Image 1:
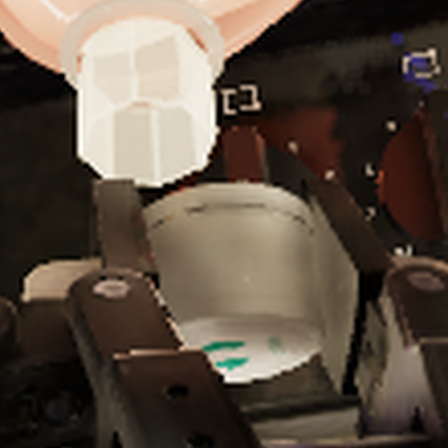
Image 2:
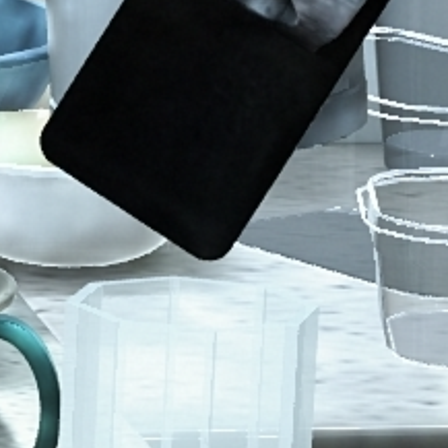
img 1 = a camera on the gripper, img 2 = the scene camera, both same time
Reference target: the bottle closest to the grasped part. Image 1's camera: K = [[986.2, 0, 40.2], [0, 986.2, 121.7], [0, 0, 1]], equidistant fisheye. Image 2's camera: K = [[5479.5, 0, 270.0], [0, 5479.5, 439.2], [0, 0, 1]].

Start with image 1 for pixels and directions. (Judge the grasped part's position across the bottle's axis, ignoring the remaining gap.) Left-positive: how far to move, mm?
12 mm

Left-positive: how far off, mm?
-12 mm

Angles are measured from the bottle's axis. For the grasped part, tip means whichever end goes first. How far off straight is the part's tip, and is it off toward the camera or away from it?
6°, toward the camera

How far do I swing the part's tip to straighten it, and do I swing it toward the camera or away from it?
6°, away from the camera

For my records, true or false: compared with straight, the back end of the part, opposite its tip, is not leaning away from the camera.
False
